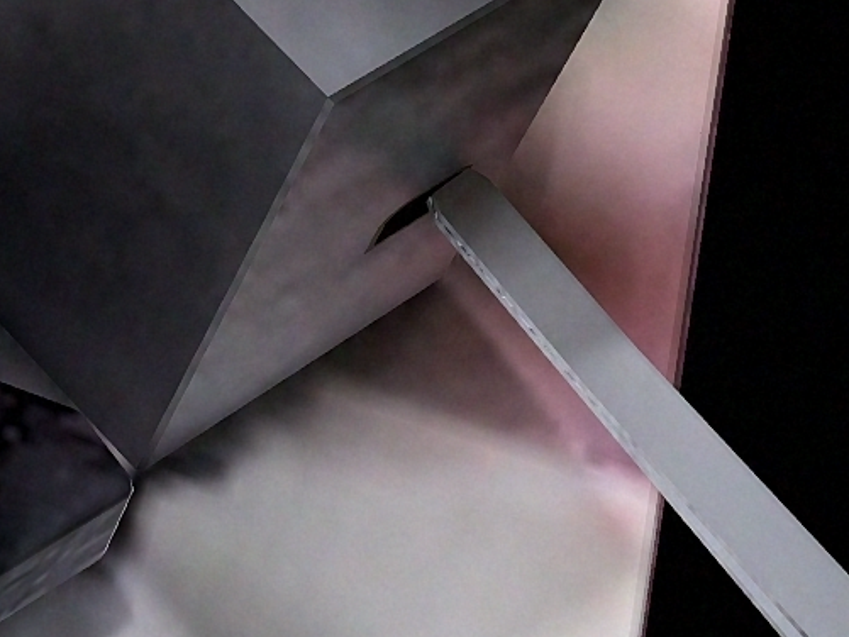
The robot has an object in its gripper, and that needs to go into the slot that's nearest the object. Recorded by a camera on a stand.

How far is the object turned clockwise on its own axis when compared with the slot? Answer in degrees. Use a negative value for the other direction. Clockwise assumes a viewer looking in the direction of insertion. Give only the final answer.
+1
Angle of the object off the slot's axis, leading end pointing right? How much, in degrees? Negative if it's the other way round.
+3
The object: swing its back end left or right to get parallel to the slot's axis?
right
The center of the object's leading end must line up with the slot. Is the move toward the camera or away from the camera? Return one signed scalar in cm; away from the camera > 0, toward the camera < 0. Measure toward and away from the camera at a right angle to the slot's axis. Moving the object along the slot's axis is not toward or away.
+0.09
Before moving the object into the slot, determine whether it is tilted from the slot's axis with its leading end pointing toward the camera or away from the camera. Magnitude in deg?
9° toward
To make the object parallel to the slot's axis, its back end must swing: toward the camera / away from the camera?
toward
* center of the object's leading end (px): (447, 183)
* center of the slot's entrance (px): (420, 206)
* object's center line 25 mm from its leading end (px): (611, 365)
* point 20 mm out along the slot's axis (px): (553, 343)
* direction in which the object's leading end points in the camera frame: [-0.67, -0.74, 0.10]
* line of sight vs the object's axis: 84°
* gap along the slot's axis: 0.05 cm
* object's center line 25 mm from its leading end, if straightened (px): (616, 355)
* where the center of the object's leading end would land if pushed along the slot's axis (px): (444, 179)
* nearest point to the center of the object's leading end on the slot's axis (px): (423, 210)
